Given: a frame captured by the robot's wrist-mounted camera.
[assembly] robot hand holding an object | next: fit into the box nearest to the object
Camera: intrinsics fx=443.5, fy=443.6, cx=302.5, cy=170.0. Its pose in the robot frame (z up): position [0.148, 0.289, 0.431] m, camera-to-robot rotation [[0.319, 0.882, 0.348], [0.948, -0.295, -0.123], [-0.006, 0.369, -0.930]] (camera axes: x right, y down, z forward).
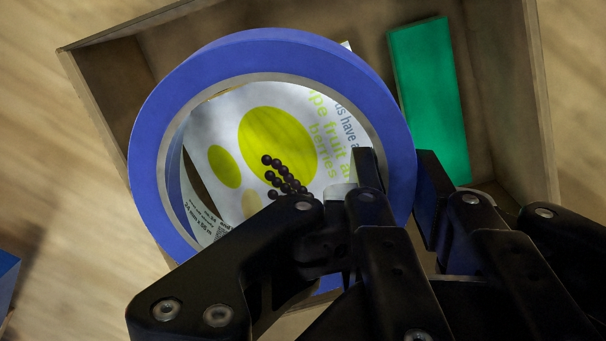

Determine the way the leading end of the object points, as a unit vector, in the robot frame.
[-0.06, 0.04, -1.00]
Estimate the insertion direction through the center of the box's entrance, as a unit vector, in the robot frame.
[0.00, 0.00, -1.00]
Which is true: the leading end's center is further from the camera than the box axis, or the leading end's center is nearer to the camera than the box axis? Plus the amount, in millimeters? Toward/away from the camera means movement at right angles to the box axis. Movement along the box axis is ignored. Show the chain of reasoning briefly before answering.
Leading end at (277, 159), box at (333, 159)
Gap along the axis ≈ 4.2 mm
Pushed straight in, it lands at (278, 156)
Its miss has a component of 3.6 px nearer to the camera
Scale that way ≈ 2.28 px/mm
Offset = 3.6 / 2.28 = 1.6 mm
Answer: 1.6 mm nearer
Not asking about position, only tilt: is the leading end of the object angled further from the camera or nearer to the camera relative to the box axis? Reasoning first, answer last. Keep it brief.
Leading end at (277, 159)
20 mm back along its center line: (273, 181)
If it were straight, that would be at (274, 178)
The difference has a component of 3.2 px further from the camera
At about 2.54 px/mm, that's 3.2 / 2.54 = 1.3 mm
Its tail end leans asin(1.3 / 20) = 4° that way, so its leading end points nearer to the camera
Answer: Nearer
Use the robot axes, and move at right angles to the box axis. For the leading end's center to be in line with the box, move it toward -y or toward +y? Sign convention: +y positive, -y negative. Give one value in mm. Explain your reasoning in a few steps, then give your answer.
Move to the right ≈ 22.7 mm, along [0.32, 0.95, 0.00]
Move further from the camera ≈ 1.6 mm, along [0.95, -0.32, 0.00]
y: 22.7 × 0.95 + 1.6 × -0.32 = 21.1 mm
Answer: 21.1
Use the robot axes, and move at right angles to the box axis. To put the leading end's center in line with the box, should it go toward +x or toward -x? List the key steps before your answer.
Move to the right ≈ 22.7 mm, along [0.32, 0.95, 0.00]
Move further from the camera ≈ 1.6 mm, along [0.95, -0.32, 0.00]
x: 22.7 × 0.32 + 1.6 × 0.95 = 8.8 mm
Answer: +x
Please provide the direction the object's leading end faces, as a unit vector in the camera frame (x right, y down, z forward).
[0.02, -0.43, 0.90]
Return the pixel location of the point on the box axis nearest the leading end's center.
(333, 163)
